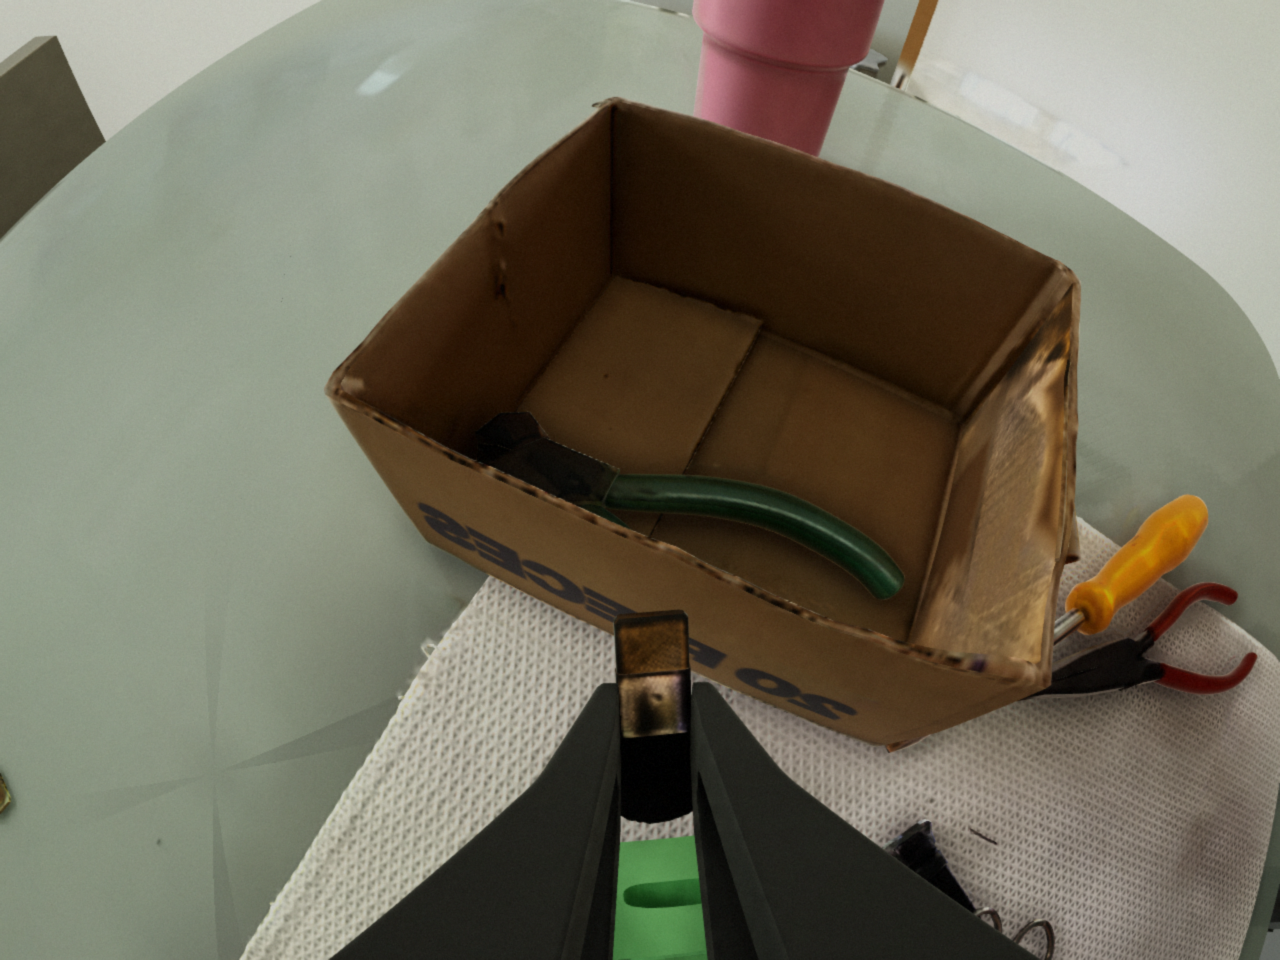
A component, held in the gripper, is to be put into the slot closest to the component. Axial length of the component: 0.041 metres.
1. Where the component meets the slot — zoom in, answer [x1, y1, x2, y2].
[450, 420, 990, 960]
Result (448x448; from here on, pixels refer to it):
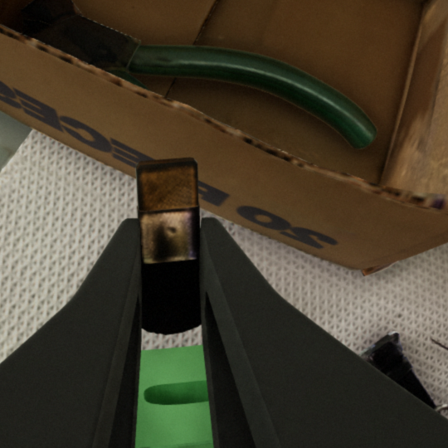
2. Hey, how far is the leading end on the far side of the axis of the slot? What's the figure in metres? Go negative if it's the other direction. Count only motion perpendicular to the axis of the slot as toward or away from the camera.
-0.0056
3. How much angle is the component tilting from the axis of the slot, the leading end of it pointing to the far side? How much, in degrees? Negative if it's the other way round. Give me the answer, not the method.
+0.4
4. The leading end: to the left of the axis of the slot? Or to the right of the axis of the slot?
left
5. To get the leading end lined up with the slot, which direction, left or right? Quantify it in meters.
0.0037 m right
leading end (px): (173, 329)
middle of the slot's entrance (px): (188, 392)
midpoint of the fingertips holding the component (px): (170, 240)
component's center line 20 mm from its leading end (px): (170, 254)
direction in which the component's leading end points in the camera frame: [0.04, 0.99, 0.14]
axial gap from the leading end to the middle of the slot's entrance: 0.0258 m
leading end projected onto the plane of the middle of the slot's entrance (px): (173, 407)
